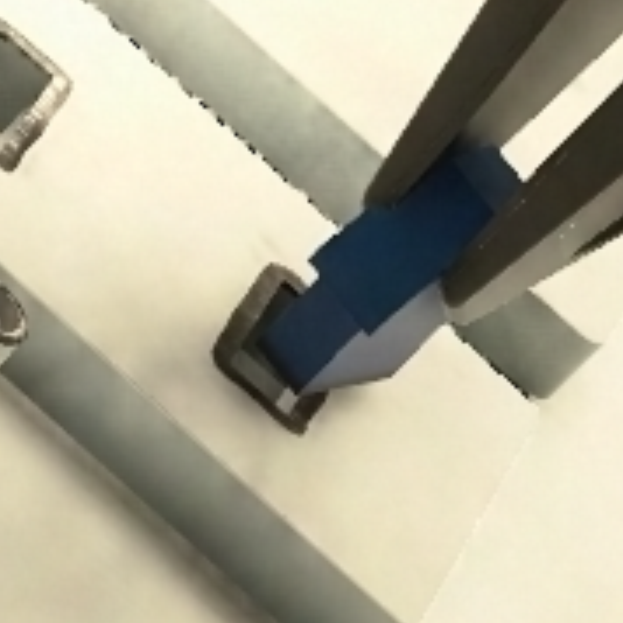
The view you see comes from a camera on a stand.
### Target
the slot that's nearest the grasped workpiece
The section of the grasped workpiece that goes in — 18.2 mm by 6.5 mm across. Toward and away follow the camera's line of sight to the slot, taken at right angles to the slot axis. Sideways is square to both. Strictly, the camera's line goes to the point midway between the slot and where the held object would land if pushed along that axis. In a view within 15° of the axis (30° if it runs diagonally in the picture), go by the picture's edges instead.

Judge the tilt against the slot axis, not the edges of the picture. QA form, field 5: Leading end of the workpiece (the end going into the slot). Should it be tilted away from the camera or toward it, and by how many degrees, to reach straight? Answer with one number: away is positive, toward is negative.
4°
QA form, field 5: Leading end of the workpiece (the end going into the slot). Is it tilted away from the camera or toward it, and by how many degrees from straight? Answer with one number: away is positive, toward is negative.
-4°
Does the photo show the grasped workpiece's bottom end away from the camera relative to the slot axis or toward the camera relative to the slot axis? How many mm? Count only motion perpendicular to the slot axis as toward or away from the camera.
0.9 mm toward
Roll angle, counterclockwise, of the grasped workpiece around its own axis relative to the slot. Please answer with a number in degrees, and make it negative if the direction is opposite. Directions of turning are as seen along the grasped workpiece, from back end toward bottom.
-23
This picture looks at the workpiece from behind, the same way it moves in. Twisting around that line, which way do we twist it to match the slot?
Counterclockwise.
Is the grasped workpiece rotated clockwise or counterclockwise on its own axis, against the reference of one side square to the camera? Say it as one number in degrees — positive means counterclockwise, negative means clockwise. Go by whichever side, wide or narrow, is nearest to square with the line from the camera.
-17
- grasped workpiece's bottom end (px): (322, 361)
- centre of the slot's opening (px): (285, 347)
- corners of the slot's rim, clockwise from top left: (282, 278), (342, 332), (288, 417), (227, 362)
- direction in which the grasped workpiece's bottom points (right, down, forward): [-0.61, 0.66, 0.44]
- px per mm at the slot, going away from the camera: 5.2
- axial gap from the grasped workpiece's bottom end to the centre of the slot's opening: 2.2 mm
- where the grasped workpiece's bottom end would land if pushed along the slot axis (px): (307, 375)
